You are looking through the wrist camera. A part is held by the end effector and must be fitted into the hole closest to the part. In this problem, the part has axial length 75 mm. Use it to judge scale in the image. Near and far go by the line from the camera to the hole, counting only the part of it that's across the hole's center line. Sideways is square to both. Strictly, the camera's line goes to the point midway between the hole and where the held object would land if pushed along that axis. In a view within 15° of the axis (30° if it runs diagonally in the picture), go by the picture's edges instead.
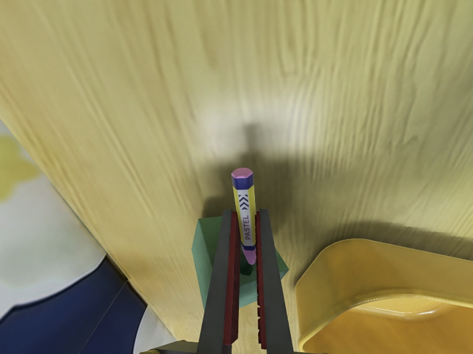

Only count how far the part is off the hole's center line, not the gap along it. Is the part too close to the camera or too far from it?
Too far
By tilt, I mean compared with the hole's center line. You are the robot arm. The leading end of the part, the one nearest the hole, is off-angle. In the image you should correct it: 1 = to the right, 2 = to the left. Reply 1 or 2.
2
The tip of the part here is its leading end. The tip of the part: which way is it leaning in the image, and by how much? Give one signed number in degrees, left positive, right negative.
-20°
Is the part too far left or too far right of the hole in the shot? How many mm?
Right, 2 mm
